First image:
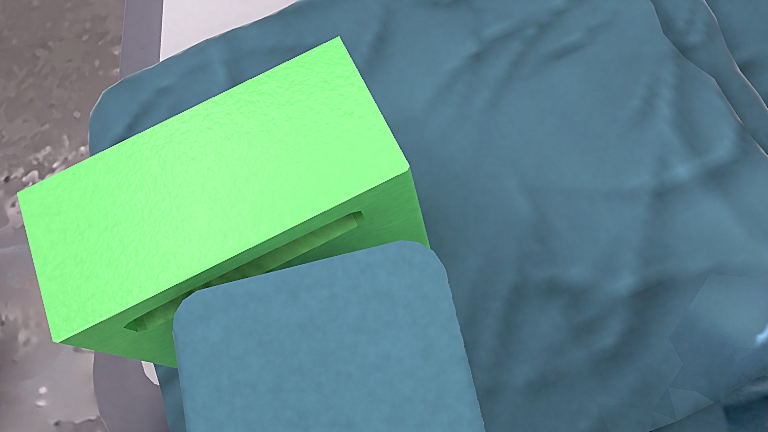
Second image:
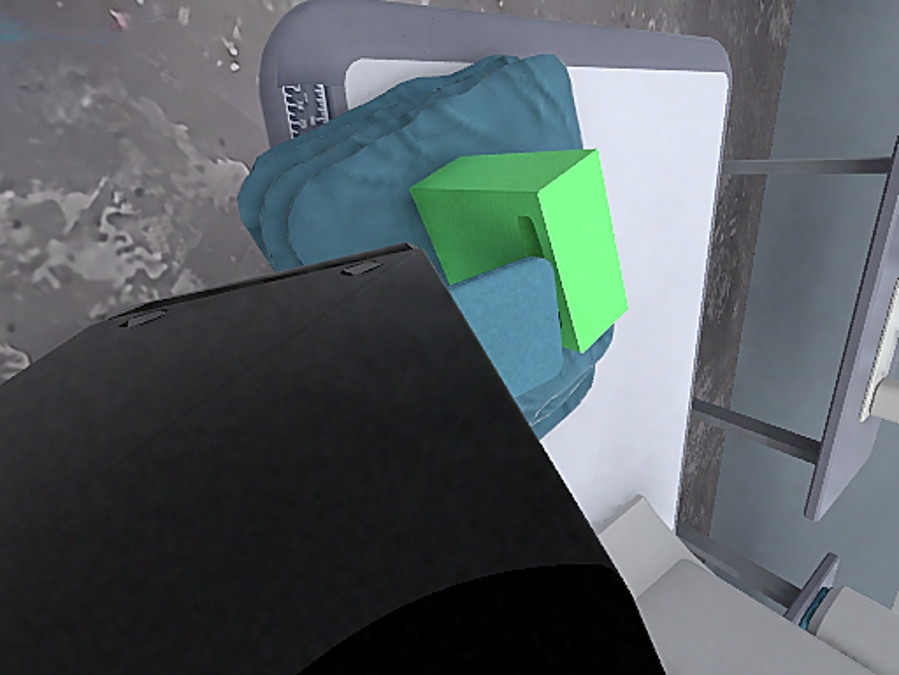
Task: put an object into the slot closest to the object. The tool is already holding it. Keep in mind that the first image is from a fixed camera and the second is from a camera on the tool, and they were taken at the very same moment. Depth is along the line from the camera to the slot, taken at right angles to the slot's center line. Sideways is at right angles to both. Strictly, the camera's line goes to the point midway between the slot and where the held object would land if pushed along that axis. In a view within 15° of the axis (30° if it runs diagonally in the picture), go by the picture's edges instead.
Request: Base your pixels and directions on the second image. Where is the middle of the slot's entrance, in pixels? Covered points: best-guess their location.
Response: (541, 275)
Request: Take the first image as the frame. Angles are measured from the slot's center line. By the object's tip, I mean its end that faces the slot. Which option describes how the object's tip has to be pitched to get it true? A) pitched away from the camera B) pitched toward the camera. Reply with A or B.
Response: A
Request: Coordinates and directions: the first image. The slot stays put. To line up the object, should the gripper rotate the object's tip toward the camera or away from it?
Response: Rotate the tip 10° away from the camera.
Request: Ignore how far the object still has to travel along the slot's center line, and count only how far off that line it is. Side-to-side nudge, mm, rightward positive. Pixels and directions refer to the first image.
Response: -11.2 mm
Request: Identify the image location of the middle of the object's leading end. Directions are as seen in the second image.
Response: (553, 315)
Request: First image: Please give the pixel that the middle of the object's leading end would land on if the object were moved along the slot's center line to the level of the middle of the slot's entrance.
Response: (286, 231)
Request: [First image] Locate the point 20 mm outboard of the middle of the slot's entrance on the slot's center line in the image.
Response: (277, 351)
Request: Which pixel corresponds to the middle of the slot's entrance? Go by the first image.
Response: (247, 271)
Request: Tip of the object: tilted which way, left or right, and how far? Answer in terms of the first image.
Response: 12° to the right
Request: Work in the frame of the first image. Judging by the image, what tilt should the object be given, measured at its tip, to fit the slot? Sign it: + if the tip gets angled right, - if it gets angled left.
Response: -12°
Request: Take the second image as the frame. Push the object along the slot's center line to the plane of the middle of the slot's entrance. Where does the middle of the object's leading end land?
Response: (566, 303)
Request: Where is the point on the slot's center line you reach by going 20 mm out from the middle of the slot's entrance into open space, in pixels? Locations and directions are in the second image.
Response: (512, 299)
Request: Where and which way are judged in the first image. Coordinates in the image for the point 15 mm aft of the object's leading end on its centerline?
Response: (315, 338)
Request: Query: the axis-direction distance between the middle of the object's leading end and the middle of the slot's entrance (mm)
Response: 8.9
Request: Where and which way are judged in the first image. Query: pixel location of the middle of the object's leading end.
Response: (301, 267)
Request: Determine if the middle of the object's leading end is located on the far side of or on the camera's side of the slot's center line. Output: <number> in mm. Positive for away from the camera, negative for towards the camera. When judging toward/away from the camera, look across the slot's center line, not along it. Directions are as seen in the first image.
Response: -12.8
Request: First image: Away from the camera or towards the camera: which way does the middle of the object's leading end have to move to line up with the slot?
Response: Away
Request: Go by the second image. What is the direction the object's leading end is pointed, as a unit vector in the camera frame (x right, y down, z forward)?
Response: [0.86, -0.35, 0.38]
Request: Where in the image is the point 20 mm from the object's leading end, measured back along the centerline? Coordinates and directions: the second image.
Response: (517, 330)
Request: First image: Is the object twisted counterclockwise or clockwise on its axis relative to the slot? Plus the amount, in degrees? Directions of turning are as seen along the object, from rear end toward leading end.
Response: 3° counterclockwise
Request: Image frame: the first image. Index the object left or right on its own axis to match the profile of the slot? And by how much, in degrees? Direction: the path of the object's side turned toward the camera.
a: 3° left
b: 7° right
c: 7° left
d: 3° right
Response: d
